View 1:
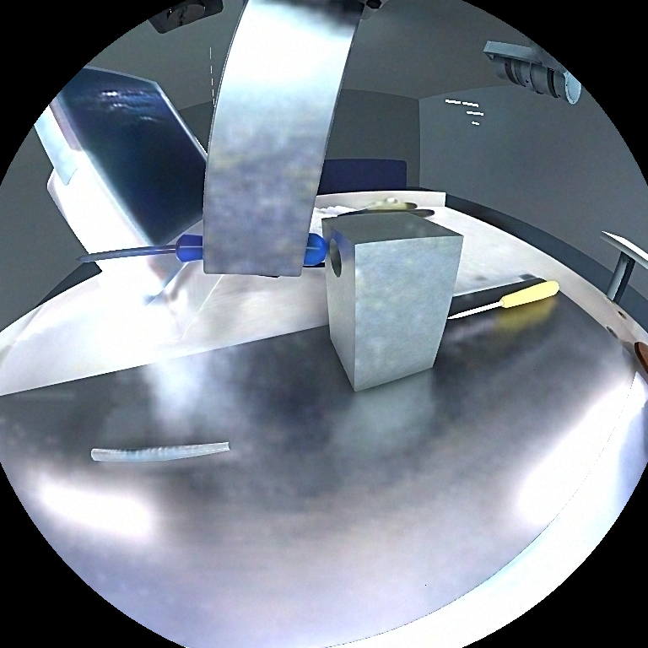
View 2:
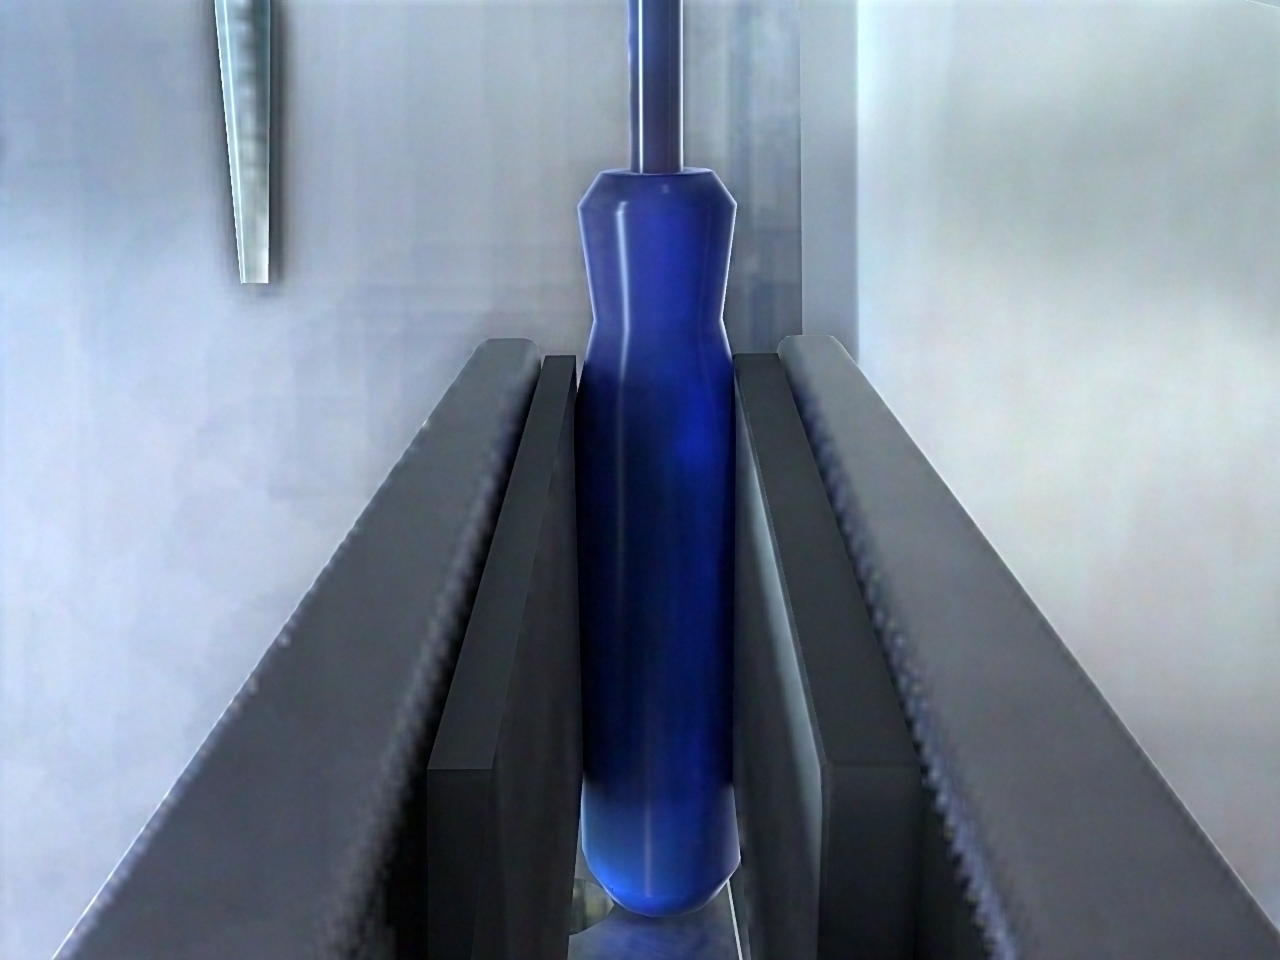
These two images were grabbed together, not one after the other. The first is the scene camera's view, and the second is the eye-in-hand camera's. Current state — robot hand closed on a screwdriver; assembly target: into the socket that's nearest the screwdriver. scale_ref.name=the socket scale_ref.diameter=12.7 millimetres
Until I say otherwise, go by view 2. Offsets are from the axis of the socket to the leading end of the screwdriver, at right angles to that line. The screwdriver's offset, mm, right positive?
9.9 mm
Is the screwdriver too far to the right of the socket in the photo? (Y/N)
Y
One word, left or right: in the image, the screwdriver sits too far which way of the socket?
right
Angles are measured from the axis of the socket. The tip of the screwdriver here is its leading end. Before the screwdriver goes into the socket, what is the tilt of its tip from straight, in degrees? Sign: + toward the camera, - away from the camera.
-13°
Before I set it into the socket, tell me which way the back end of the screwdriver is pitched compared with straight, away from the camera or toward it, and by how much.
Toward the camera by 13°
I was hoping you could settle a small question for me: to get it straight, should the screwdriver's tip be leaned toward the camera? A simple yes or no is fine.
Yes
